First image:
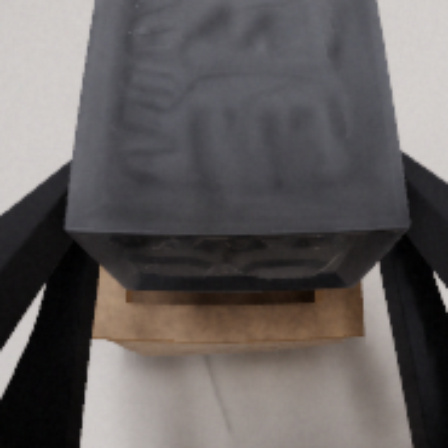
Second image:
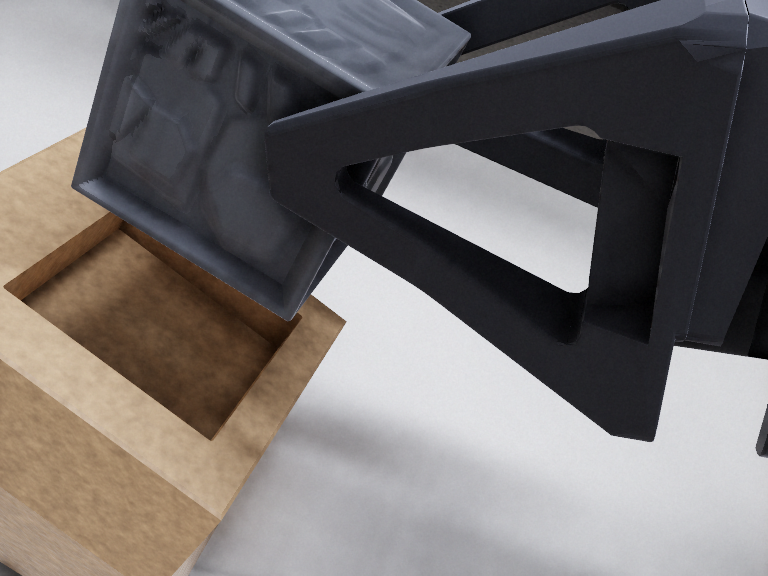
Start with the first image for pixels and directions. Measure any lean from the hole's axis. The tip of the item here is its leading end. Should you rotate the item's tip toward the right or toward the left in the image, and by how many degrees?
Toward the left, 4°
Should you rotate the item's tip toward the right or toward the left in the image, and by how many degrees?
Toward the left, 4°
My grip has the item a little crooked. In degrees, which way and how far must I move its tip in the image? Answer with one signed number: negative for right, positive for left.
4°
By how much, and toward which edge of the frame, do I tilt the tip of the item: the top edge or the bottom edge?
8° toward the top edge
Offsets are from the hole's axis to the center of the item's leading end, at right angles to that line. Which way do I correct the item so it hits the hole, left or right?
left
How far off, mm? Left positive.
-2.6 mm
